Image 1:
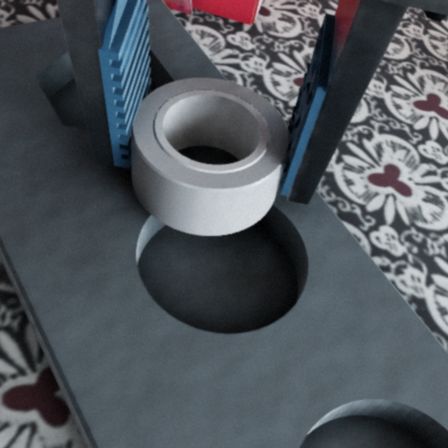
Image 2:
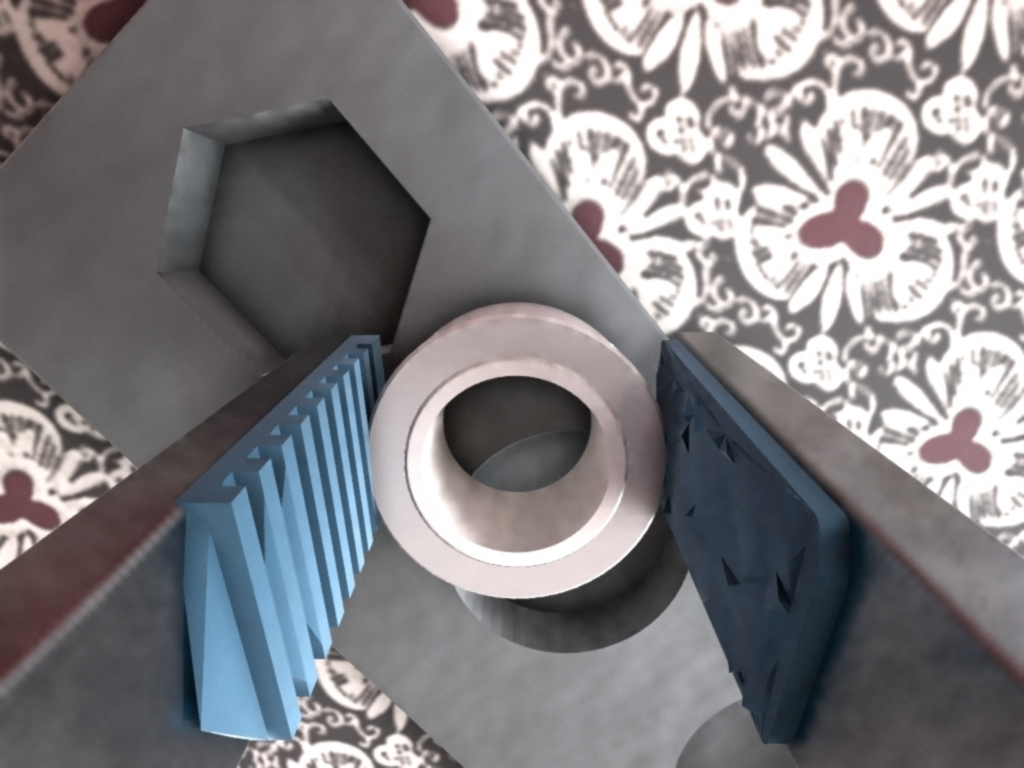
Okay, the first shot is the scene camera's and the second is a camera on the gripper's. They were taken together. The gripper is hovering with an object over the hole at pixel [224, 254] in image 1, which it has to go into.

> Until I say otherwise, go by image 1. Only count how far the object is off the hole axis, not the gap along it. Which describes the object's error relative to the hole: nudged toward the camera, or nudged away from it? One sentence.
It's nudged away from the camera.
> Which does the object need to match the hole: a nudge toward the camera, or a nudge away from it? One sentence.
It needs a nudge toward the camera.
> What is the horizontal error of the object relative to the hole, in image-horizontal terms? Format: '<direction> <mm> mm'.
left 8.7 mm
